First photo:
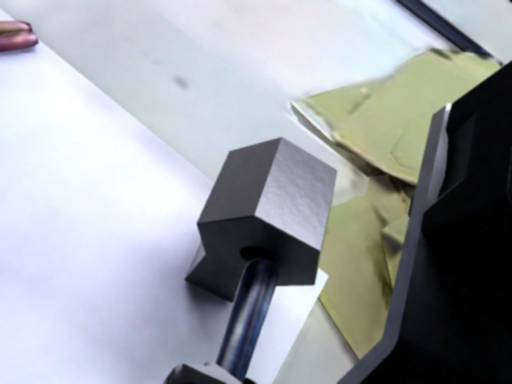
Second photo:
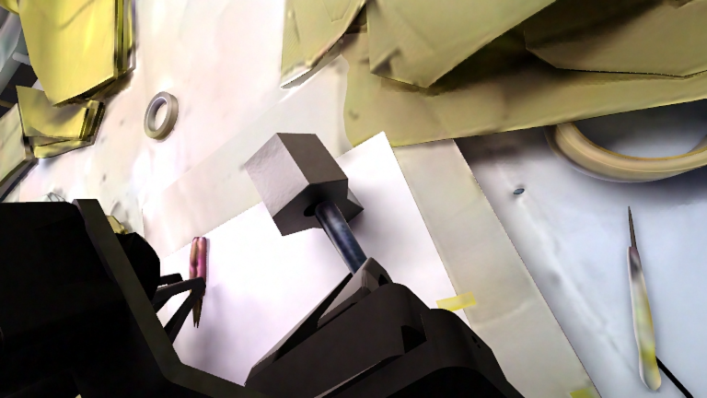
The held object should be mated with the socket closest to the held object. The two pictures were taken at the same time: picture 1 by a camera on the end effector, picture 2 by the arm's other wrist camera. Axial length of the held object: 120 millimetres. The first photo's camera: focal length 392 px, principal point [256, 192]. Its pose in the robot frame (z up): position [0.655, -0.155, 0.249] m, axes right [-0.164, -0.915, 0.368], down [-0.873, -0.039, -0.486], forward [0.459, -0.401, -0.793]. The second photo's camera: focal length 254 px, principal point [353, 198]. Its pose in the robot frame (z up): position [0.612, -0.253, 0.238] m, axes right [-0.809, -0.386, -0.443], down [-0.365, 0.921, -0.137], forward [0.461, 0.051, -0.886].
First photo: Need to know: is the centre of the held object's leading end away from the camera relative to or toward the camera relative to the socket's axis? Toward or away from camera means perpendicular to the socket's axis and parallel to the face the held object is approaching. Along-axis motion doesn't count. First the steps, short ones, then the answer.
The first photo: leading end at [263, 265], socket at [257, 256]
The second photo: leading end at [323, 206], socket at [314, 209]
Let g be the gap along the axis, d the offset away from the first photo's camera, and s the offset to the right in the first photo
s ≈ 4.1 mm
In the first photo it looks 3.0 mm out along the axis: 0.89 g + 0.46 d - 0.01 s = 3.0
In the second photo it looks 5.8 mm across the axis (right is positive): 0.65 d + 0.76 s = 5.8
Solving: g = 1.3 mm, d = 4.1 mm
Answer: away
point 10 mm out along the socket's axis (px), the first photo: [251, 276]
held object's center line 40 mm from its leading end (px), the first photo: [235, 352]
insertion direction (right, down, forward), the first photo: [0.28, -0.76, 0.59]
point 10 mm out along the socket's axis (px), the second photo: [321, 220]
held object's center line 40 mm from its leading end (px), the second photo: [353, 255]
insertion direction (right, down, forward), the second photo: [-0.54, -0.75, 0.39]
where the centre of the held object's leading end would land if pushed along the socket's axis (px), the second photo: [322, 204]
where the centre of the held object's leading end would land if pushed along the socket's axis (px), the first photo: [264, 263]
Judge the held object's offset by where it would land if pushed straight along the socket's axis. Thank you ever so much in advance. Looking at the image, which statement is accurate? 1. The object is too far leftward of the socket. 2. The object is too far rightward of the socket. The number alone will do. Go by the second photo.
2
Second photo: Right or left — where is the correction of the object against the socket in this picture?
Left
